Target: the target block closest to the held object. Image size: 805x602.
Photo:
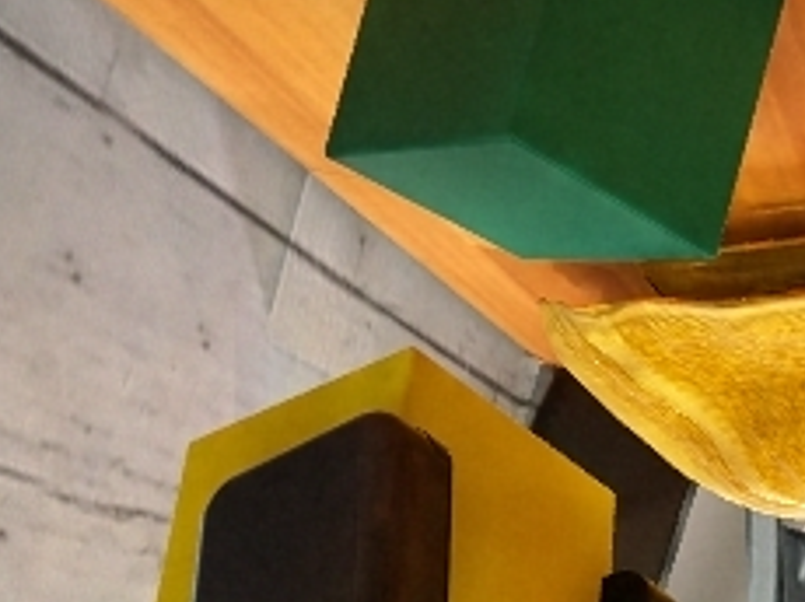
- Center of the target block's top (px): [518, 209]
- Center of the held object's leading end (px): [404, 466]
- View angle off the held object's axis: 59.8°
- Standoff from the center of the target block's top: 28 mm
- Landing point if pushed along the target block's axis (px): [481, 182]

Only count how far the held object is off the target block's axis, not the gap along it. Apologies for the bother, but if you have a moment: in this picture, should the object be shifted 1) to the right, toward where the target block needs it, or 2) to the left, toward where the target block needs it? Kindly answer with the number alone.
1

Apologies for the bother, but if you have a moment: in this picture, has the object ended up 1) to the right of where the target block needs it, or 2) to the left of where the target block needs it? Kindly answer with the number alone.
2

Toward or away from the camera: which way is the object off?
Toward the camera

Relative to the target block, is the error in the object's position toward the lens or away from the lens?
Toward the lens

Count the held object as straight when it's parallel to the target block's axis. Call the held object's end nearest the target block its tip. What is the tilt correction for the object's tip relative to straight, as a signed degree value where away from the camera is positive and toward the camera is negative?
-25.6°

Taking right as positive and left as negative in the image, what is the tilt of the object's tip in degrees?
-7.2°

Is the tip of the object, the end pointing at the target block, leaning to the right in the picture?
No
